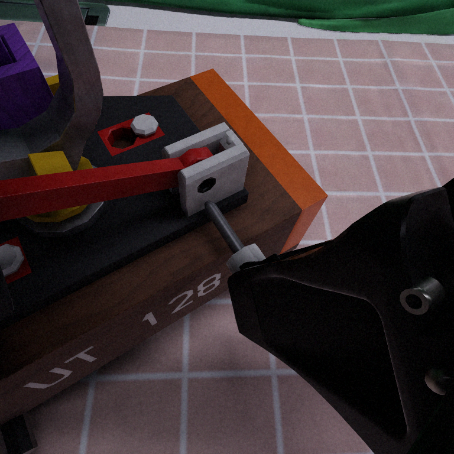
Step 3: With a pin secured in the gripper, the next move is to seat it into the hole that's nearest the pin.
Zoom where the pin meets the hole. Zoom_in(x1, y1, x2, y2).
zoom_in(170, 140, 280, 250)
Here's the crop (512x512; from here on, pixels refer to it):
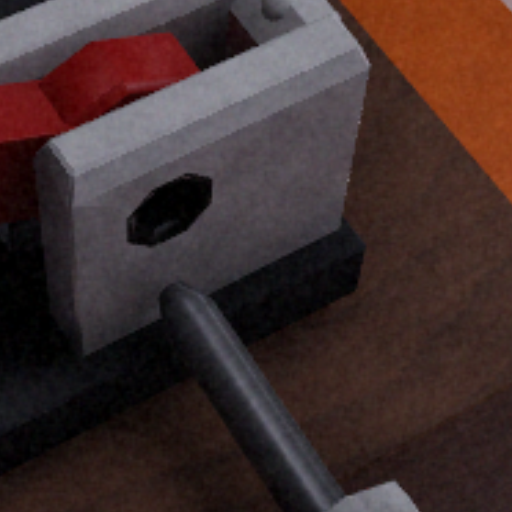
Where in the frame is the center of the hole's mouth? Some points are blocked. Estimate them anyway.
[169, 210]
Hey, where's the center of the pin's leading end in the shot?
[170, 289]
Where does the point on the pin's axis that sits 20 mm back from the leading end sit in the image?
[292, 472]
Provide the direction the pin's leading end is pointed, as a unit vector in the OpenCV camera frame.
[-0.52, -0.77, 0.37]
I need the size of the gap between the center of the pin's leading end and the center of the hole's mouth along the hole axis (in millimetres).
1 mm
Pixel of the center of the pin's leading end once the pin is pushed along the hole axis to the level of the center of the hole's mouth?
[163, 279]
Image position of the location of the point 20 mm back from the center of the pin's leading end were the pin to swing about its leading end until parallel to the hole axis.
[297, 469]
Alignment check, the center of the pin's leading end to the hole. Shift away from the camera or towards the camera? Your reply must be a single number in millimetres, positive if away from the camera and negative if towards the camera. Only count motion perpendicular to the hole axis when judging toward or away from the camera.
-9
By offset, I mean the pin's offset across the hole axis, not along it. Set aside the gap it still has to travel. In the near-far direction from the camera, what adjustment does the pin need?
Move it nearer the camera.
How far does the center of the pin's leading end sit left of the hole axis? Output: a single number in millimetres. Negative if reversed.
4
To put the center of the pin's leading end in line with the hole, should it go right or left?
Right
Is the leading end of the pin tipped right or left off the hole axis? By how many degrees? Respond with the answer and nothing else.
Right, 1 degree
